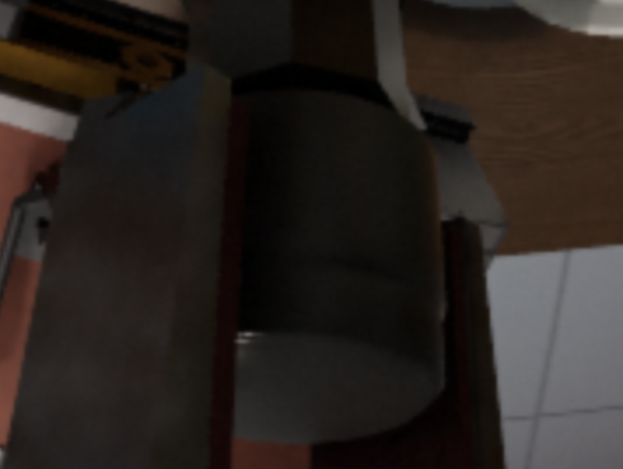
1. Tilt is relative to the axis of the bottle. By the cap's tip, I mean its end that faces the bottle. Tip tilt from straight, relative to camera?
3° toward the camera.
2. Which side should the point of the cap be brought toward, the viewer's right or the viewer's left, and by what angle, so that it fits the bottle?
The viewer's left, 2°
